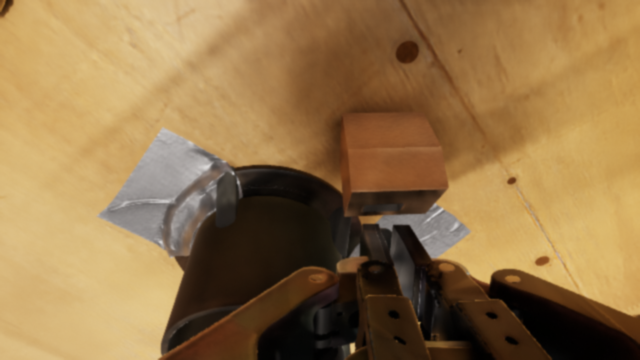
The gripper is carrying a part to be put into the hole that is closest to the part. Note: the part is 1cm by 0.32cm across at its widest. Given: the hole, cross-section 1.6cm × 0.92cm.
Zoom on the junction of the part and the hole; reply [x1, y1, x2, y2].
[340, 180, 440, 280]
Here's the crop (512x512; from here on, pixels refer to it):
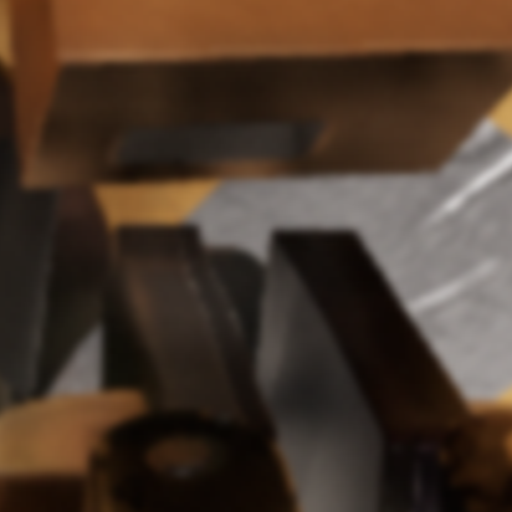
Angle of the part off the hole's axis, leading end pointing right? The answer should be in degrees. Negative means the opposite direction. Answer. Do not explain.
3
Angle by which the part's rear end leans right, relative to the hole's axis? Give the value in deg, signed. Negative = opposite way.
-3
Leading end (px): (216, 250)
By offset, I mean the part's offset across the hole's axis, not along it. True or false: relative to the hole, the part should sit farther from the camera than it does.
False
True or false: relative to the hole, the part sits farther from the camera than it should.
True
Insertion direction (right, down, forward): [-0.05, -0.92, 0.38]
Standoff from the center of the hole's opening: 5 mm
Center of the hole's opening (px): (220, 142)
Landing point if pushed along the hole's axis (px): (210, 193)
